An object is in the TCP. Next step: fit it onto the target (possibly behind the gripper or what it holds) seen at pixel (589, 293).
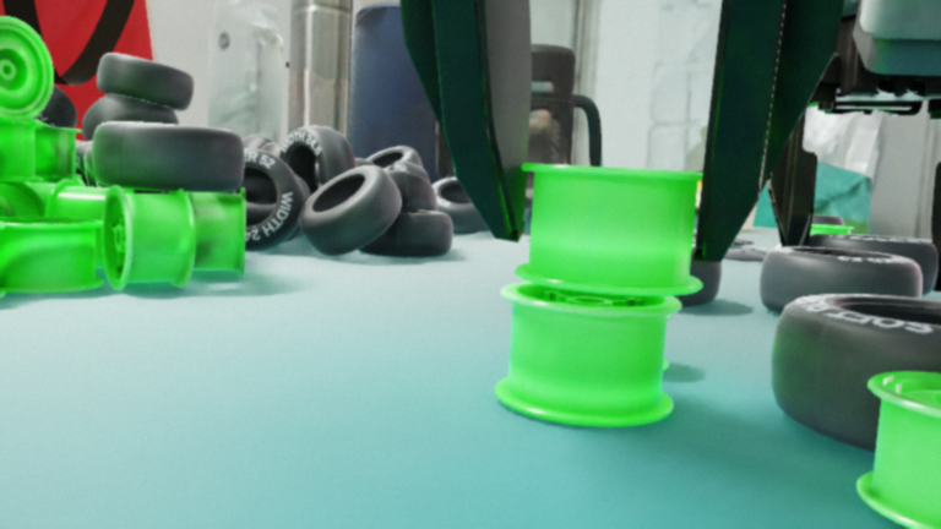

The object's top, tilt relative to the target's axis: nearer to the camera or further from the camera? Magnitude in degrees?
Nearer, 1 deg
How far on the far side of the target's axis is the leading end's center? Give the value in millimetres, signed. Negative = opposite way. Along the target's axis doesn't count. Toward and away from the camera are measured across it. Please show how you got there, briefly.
Leading end at (606, 280), target at (589, 293)
Gap along the axis ≈ 3.1 mm
Pushed straight on, it lands at (605, 297)
Its miss has a component of 2.7 px nearer to the camera
Scale that way ≈ 0.76 px/mm
Offset = 2.7 / 0.76 = 3.6 mm
Final answer: -3.6
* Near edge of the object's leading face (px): (606, 294)
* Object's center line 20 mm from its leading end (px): (615, 171)
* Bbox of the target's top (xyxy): [500, 280, 681, 309]
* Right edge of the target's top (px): (682, 300)
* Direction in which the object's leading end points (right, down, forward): [-0.05, 0.99, 0.13]
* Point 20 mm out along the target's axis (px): (597, 187)
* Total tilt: 1 deg
